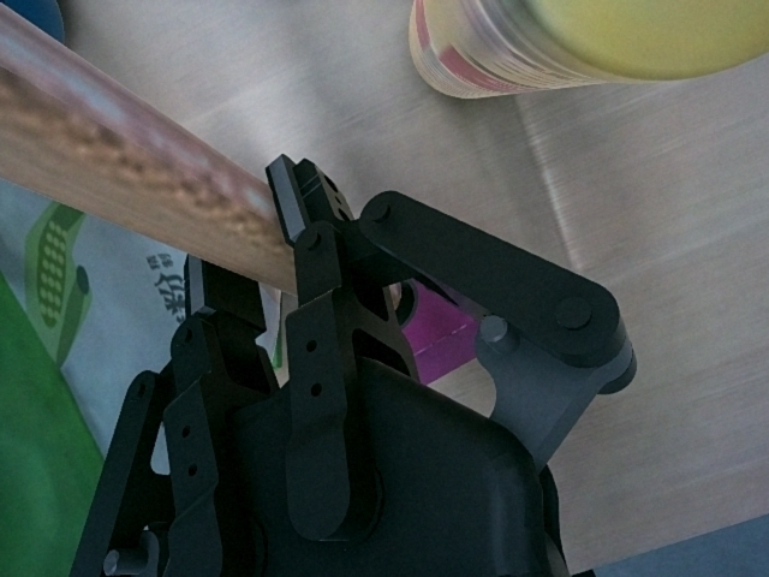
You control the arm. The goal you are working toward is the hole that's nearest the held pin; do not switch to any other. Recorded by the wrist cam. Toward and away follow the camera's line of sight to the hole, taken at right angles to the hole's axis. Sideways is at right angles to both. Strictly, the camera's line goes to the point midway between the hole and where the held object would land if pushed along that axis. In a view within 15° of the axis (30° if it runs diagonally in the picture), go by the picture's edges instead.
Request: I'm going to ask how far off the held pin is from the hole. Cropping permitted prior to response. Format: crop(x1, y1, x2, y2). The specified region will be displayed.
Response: crop(160, 80, 430, 350)
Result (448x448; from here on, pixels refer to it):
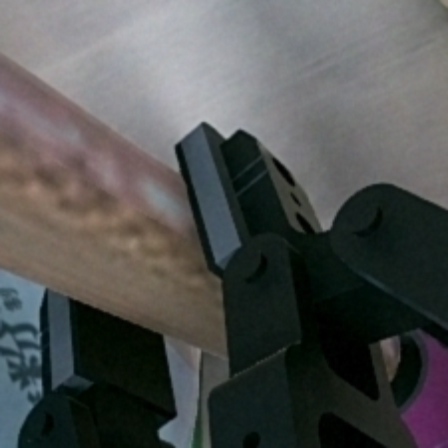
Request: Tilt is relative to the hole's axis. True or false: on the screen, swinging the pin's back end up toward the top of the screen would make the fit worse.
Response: False
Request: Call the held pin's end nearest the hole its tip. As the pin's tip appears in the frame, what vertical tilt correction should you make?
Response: Tip tilted down
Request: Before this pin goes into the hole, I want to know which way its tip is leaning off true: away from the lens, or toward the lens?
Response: Away from the lens
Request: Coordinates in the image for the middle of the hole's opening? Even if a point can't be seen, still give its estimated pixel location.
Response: (374, 372)
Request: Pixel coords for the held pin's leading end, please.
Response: (356, 356)
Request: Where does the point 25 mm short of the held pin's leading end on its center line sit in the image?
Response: (308, 331)
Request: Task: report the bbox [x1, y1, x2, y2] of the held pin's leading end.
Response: [312, 308, 402, 406]
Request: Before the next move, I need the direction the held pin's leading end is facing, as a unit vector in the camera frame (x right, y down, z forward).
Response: [0.45, 0.26, 0.86]
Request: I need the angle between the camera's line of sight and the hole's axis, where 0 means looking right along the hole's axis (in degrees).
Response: 38
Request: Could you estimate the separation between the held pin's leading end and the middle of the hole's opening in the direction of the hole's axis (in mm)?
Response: 10
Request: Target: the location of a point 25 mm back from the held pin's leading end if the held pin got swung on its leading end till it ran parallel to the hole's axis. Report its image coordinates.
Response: (307, 313)
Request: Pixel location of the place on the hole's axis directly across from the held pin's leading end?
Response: (357, 357)
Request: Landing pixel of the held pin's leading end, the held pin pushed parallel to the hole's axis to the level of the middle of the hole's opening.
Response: (372, 371)
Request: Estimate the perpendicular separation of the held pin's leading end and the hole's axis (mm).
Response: 1
